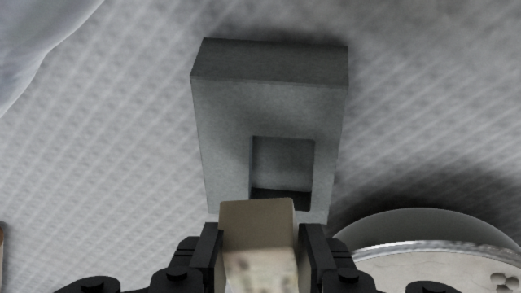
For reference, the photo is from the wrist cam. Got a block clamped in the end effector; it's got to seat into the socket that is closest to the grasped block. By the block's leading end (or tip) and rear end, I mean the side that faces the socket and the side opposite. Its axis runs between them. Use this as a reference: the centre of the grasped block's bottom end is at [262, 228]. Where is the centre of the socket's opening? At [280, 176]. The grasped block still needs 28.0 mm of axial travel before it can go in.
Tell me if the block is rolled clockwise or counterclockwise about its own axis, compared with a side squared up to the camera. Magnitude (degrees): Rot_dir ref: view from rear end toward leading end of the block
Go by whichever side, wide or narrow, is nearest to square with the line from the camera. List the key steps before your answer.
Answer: Across its leading end, its midline runs from [227, 230] to [299, 227]
Square to the camera, that would run from [226, 228] to [299, 229]
So it's rolled about 8° counterclockwise
So: 8 degrees counterclockwise
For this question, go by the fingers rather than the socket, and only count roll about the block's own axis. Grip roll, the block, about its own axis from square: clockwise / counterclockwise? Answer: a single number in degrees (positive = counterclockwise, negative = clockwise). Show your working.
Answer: Across its leading end, its midline runs from [227, 230] to [299, 227]
Square in the fingers, that would run from [226, 228] to [299, 229]
So it's rolled about 8° counterclockwise
So: 8
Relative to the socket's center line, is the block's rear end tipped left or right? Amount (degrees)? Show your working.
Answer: Leading end at [262, 228]
10 mm back along its center line: [262, 255]
If it were straight, that would be at [259, 253]
The difference has a component of 3.0 px right
At about 2.95 px/mm, that's 3.0 / 2.95 = 1.0 mm
Its rear end leans asin(1.0 / 10) = 6° that way, so its leading end points left
So: 6 degrees right
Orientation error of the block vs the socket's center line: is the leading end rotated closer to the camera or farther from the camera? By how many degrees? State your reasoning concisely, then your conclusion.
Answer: Leading end at [262, 228]
10 mm back along its center line: [262, 255]
If it were straight, that would be at [259, 253]
The difference has a component of 2.1 px farther from the camera
At about 1.59 px/mm, that's 2.1 / 1.59 = 1.3 mm
Its rear end leans asin(1.3 / 10) = 7° that way, so its leading end points closer to the camera
So: 7 degrees closer
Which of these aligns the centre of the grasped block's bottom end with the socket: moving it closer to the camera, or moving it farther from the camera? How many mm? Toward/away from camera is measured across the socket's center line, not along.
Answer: 2.7 mm farther
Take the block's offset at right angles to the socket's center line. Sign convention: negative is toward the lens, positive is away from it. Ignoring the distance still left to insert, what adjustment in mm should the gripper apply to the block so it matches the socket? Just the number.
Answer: 2.7
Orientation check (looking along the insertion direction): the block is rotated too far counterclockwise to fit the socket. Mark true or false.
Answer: True
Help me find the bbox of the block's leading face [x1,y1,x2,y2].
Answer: [215, 196, 302, 255]
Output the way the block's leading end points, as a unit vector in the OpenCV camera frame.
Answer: [0.02, -0.80, 0.60]
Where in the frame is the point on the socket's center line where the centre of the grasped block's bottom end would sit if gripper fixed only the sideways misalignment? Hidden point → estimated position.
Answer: [273, 234]
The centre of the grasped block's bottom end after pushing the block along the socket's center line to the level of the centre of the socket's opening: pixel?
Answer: [270, 170]
